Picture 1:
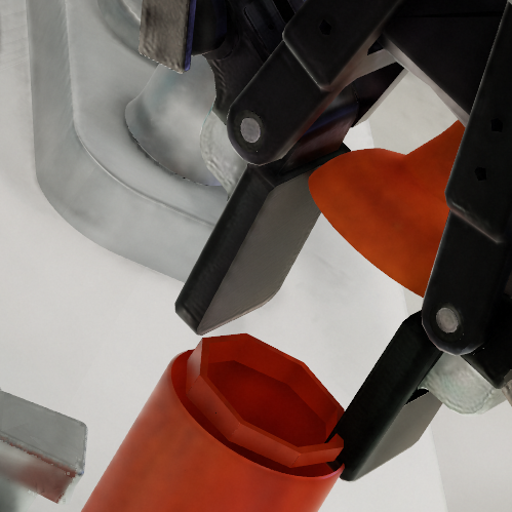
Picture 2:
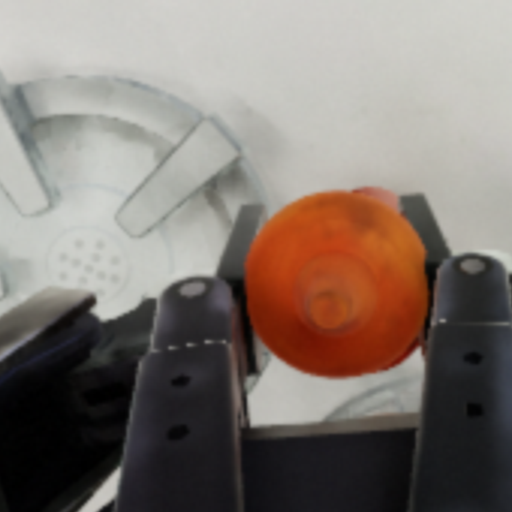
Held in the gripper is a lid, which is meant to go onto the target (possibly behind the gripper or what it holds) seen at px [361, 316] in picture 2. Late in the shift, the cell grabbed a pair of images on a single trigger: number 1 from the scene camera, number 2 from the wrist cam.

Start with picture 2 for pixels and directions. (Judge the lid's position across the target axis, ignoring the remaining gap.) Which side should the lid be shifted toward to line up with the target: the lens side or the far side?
the far side

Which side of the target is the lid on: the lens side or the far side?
the lens side

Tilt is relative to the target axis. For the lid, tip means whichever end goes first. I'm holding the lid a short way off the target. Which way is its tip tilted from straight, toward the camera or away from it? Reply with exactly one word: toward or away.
away

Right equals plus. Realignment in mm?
4.7 mm
